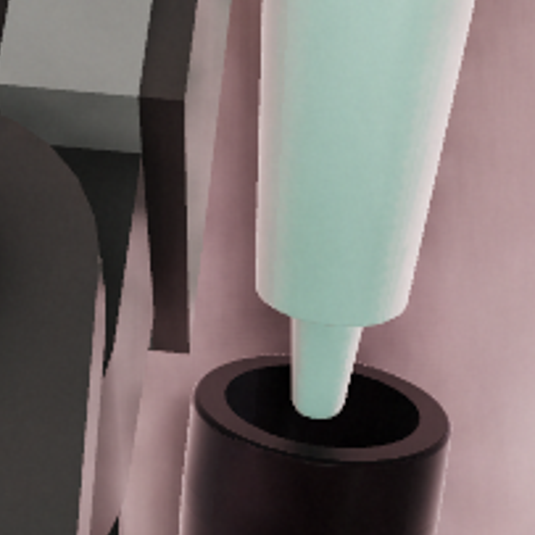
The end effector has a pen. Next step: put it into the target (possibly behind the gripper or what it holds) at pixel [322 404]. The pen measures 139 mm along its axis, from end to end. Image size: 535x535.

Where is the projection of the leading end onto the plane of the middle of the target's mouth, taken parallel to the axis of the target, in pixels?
(314, 423)
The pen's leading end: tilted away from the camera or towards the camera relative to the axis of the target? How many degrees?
5° away
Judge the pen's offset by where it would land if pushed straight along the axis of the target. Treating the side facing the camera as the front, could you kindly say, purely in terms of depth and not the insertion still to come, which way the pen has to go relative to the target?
Toward the back
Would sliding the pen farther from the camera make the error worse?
No
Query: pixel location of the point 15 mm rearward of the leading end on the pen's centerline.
(344, 183)
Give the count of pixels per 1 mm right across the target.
16.2
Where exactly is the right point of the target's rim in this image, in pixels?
(420, 418)
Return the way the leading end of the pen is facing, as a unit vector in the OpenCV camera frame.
[-0.09, 0.94, 0.32]
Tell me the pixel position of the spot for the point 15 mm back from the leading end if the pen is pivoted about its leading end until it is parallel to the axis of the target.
(346, 175)
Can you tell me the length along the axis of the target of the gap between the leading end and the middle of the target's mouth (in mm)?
0.8
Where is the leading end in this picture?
(316, 412)
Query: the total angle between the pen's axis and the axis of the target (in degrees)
5
